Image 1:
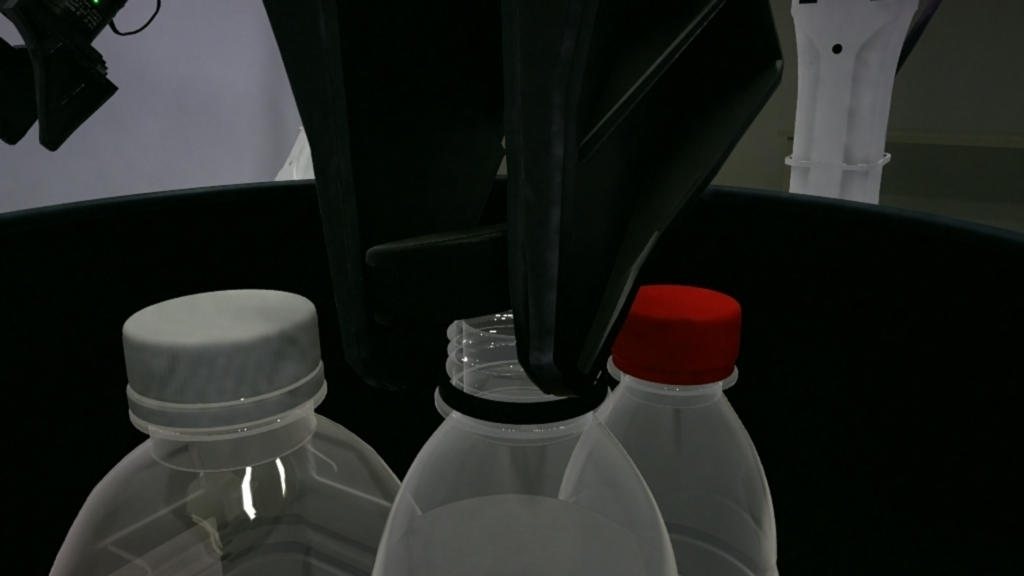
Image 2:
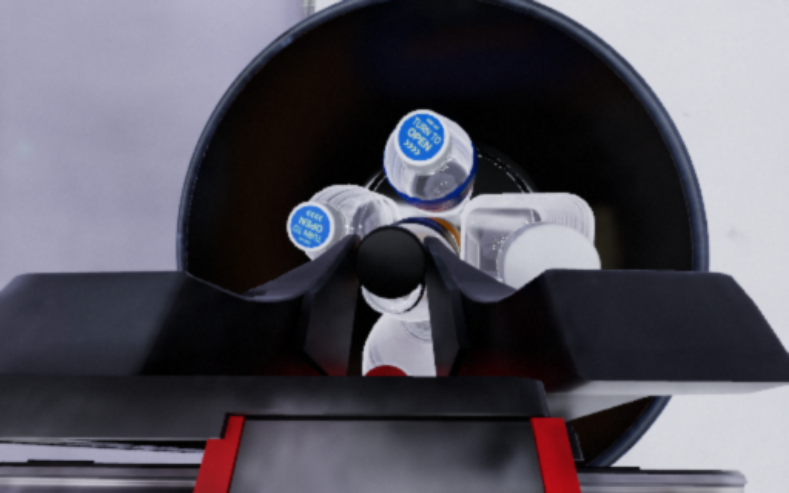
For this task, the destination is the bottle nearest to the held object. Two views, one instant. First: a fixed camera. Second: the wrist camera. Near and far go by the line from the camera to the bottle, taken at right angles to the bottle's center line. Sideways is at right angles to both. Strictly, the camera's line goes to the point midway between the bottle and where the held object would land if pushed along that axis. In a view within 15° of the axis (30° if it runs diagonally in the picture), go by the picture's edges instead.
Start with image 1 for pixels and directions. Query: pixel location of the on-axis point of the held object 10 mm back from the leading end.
(457, 243)

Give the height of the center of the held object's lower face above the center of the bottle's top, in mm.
5.2 mm

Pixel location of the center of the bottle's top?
(523, 315)

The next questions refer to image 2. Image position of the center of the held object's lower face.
(391, 259)

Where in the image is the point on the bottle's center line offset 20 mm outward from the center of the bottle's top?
(375, 296)

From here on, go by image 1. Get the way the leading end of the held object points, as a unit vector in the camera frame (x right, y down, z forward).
[0.15, 0.98, 0.13]

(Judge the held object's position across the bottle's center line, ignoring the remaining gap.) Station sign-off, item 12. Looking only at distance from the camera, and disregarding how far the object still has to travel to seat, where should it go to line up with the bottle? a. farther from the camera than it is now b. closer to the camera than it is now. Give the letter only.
a

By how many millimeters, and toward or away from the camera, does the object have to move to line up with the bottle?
9.7 mm away from the camera.

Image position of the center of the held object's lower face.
(467, 303)

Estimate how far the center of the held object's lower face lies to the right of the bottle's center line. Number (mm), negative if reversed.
-9.5

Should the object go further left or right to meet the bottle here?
right

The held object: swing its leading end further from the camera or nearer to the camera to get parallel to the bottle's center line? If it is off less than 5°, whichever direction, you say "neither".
further

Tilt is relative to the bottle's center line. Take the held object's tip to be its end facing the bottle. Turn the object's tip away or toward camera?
away

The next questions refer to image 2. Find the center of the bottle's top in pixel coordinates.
(387, 287)

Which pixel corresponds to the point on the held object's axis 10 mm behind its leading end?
(390, 262)

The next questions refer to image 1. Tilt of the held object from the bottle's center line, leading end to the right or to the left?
right

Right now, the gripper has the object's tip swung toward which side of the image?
Right

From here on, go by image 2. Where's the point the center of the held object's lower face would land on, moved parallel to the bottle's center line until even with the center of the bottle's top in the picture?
(393, 258)

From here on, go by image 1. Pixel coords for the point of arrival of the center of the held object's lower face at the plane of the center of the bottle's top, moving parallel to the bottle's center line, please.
(468, 333)

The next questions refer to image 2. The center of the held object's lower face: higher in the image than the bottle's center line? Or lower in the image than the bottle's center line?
higher

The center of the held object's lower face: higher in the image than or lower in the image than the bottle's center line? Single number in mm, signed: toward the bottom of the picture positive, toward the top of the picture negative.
-9.8
